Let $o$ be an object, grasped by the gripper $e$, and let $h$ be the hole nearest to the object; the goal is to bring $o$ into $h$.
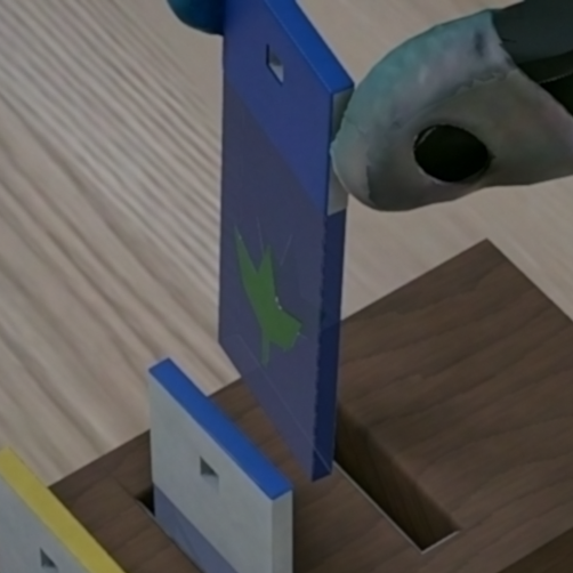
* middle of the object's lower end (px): x=274, y=407
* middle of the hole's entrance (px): x=372, y=469
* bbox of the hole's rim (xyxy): [285, 389, 461, 551]
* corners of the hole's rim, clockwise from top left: x=285, y=411, x=325, y=389, x=461, y=527, x=421, y=551
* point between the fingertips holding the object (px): x=222, y=124
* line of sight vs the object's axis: 36.9°
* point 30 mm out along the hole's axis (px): x=376, y=316
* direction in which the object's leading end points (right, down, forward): [-0.04, 0.57, 0.82]
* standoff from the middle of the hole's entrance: 3 mm
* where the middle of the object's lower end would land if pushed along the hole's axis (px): x=274, y=424

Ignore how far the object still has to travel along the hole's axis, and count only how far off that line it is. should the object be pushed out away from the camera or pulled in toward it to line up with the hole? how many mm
pulled in toward the camera, 7 mm

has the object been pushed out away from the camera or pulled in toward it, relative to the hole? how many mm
pushed out away from the camera, 7 mm

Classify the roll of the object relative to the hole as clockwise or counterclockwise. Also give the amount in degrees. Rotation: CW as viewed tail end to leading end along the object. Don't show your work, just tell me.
clockwise, 8.0°

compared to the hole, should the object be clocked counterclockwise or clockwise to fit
counterclockwise

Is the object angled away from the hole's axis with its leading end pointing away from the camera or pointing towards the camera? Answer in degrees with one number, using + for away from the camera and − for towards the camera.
3.0

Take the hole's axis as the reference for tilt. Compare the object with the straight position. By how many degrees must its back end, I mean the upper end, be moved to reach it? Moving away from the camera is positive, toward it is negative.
+3.0°

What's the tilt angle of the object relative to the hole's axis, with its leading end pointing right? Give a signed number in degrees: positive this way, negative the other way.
-1.5

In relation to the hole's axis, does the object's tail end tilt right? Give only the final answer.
yes

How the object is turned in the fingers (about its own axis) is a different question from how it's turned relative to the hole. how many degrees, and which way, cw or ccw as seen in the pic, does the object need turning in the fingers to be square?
6.7° ccw

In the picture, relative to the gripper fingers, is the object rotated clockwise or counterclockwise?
It's rotated clockwise.

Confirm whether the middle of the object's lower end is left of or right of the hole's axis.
left

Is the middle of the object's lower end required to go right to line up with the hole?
yes
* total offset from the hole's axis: 15 mm
